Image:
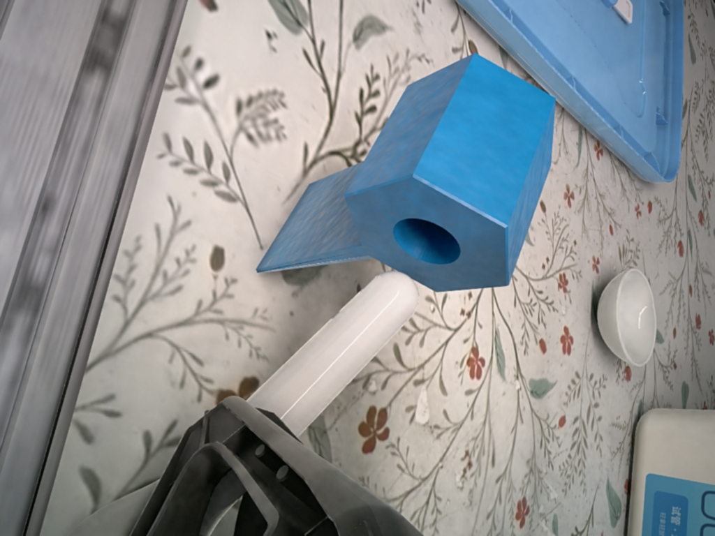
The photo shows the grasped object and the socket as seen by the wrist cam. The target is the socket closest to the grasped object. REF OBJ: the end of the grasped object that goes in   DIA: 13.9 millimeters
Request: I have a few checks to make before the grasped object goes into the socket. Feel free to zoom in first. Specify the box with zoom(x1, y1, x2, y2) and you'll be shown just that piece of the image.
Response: zoom(280, 160, 570, 450)
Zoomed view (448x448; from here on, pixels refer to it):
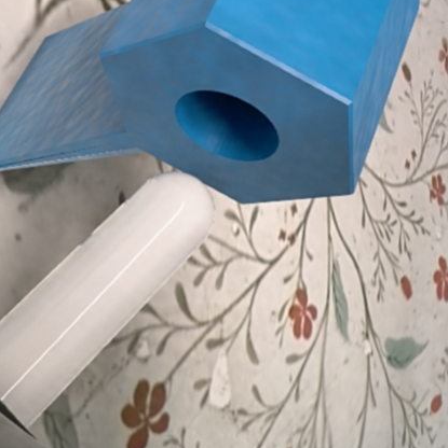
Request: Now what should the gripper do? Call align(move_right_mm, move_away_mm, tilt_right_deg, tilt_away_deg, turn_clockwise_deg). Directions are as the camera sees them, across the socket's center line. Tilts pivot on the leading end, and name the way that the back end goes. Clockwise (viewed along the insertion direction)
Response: align(-0.3, -8.4, 19, -12, 0)
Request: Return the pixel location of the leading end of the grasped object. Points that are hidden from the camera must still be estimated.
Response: [202, 184]
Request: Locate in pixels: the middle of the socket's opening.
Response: [225, 127]
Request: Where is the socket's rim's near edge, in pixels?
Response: [239, 98]
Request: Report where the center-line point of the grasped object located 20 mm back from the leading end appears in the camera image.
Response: [114, 271]
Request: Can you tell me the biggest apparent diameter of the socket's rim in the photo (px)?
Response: 111 px
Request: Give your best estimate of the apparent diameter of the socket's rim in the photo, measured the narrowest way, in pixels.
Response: 60 px
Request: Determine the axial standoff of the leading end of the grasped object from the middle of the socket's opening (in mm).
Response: 6.4 mm
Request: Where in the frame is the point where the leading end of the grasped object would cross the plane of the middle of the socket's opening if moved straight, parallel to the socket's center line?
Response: [216, 153]
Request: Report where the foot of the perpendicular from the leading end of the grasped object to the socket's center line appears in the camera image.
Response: [211, 159]
